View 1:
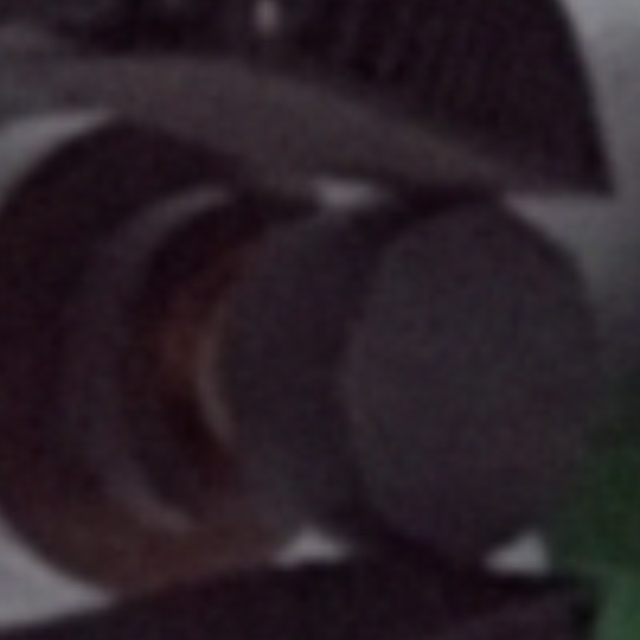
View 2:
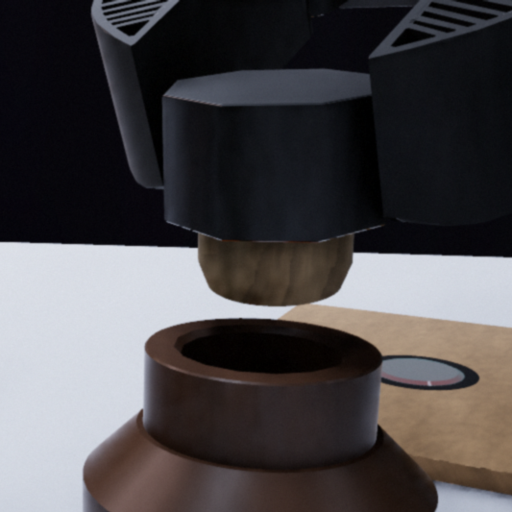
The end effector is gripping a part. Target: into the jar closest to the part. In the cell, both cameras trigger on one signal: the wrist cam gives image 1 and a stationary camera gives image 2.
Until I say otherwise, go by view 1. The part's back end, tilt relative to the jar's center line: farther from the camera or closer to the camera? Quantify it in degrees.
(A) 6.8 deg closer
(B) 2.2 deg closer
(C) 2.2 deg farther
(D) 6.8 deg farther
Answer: D
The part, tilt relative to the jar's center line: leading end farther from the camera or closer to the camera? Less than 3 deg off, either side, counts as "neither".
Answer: Closer
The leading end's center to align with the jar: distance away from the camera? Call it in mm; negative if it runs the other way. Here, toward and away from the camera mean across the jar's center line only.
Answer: 3
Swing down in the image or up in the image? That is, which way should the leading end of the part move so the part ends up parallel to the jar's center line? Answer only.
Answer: Up
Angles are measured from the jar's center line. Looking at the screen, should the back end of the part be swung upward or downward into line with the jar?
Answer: downward
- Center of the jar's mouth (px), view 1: (263, 365)
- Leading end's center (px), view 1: (278, 369)
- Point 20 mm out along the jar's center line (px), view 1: (371, 376)
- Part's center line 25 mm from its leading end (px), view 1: (451, 378)
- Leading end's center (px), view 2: (273, 284)
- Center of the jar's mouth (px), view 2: (261, 347)
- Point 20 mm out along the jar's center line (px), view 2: (267, 211)
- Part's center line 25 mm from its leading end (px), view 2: (277, 113)
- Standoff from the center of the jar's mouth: 9 mm
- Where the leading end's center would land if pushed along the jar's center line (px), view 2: (270, 341)
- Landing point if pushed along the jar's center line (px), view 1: (234, 365)
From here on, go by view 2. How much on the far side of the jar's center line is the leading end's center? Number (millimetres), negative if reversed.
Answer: 3
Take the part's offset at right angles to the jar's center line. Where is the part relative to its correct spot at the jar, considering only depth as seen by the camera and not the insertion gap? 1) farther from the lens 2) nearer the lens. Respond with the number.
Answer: 1
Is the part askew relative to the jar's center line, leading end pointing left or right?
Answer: Right
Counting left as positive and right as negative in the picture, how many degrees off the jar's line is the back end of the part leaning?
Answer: 1.7°
